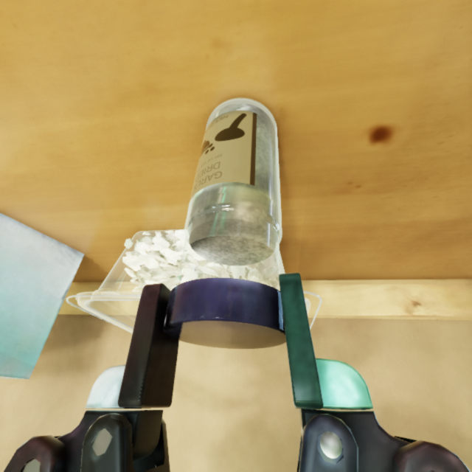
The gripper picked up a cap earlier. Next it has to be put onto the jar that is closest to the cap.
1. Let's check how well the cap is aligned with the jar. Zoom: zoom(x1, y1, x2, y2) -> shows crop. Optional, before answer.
zoom(150, 190, 320, 360)
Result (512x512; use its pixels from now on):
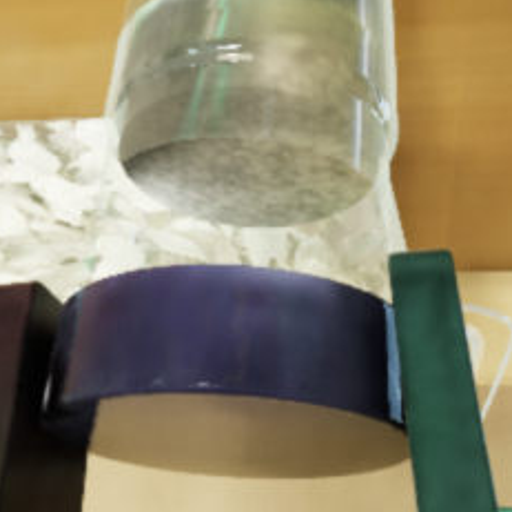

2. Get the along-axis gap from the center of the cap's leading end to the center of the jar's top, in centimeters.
2.3 cm

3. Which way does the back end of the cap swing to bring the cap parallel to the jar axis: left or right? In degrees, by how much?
0°

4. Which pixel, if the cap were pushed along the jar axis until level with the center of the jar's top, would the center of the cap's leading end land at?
[250, 178]

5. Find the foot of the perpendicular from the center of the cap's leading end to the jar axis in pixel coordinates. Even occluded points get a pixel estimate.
[235, 327]

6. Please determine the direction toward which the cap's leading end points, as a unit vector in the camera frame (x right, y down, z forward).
[0.05, -0.83, 0.55]

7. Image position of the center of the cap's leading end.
[238, 336]

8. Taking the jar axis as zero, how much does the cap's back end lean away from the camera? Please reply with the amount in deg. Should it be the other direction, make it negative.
1

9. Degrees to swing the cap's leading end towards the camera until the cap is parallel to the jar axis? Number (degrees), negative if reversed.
-1

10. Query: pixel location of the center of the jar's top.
[248, 167]

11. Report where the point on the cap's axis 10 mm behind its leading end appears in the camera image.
[232, 418]

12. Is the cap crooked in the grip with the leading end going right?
yes

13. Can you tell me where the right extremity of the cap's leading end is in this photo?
[412, 348]

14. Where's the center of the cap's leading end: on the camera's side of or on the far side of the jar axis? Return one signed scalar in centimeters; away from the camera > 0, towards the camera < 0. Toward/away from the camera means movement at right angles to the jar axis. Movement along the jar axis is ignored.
0.3

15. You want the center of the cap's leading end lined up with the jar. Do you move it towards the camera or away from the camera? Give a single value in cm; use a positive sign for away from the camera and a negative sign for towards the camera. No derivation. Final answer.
-0.3

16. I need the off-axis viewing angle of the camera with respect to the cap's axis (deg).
71°

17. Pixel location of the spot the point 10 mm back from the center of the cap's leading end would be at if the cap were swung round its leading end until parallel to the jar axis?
[231, 417]
